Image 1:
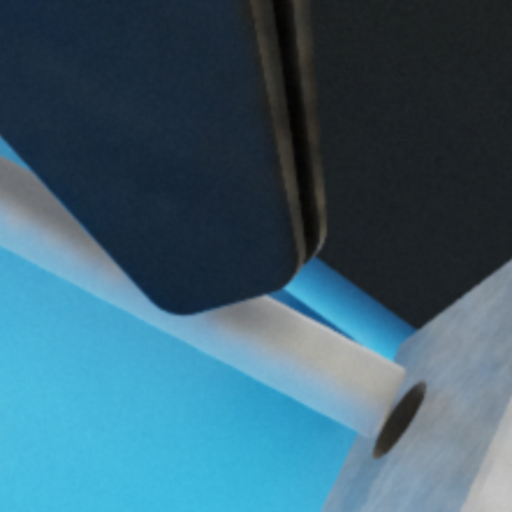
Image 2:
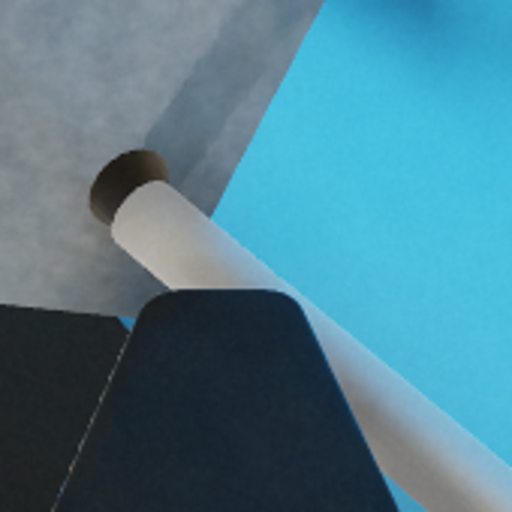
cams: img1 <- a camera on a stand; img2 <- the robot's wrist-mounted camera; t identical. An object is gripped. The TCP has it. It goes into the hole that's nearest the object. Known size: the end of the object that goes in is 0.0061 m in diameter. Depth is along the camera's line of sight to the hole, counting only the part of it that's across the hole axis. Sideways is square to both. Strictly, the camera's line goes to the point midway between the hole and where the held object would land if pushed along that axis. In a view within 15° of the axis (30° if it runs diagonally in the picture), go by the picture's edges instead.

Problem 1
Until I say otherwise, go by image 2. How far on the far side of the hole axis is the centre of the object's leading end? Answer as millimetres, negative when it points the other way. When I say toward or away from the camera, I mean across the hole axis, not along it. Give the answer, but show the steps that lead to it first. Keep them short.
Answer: Image 2: leading end at x=138, y=209, hole at x=129, y=187
Image 1: leading end at x=390, y=405, hole at x=399, y=419
Let g be the gap along the axis, d the offset away from image 2's camera, and s the offset downward in image 2
s ≈ 0.7 mm
In image 2 it looks 1.7 mm out along the axis: 0.71 g + 0.7 d = 1.7
In image 1 it looks 1.2 mm out along the axis: 0.97 g + 0.23 d + 0.02 s = 1.2
Solving: g = 0.9 mm, d = 1.6 mm
Final answer: 1.6

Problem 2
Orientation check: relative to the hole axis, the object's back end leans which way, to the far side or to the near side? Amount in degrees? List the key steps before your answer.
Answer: If it were straight, the object would be seen about 46° from end-on
It's seen about 60° from end-on
Its back end leans 60 - 46 = 14° to the far side, so its leading end points to the near side
Final answer: Far side, 14°
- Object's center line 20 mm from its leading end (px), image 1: x=155, y=280
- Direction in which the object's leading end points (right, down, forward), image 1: [0.88, 0.46, 0.11]
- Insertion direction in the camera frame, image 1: [0.79, 0.51, 0.33]
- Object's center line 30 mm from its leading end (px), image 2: x=419, y=448
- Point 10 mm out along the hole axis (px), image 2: x=197, y=256
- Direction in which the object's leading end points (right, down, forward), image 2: [-0.72, -0.55, 0.43]
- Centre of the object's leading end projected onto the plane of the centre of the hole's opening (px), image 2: x=133, y=204
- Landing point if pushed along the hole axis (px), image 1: x=399, y=410

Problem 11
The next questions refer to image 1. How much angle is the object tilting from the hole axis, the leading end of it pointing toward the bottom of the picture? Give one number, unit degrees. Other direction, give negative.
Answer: -5

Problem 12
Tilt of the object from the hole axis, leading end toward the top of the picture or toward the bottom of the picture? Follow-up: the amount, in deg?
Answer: Up, 5°
